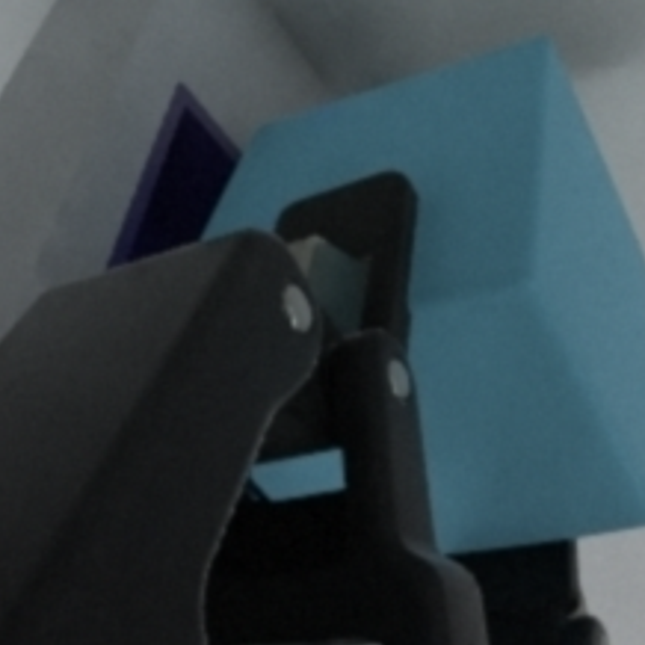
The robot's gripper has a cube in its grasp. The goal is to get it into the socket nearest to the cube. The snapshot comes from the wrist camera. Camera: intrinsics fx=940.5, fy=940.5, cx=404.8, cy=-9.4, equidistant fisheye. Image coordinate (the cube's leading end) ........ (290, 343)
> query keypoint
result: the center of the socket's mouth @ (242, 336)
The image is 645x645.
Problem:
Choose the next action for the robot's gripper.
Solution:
Roll the cube 11° counterclockwise, as seen from its rear end. Shift the cube 3 mm up in the image and 8 mm toward the camera. Then push it straight in.
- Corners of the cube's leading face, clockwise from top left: (256, 123), (390, 332), (332, 566), (138, 355)
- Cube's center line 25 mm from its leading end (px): (412, 319)
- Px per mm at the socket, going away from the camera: 3.2
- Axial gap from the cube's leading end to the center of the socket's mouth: 5 mm
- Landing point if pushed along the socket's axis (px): (269, 346)
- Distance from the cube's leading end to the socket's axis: 8 mm
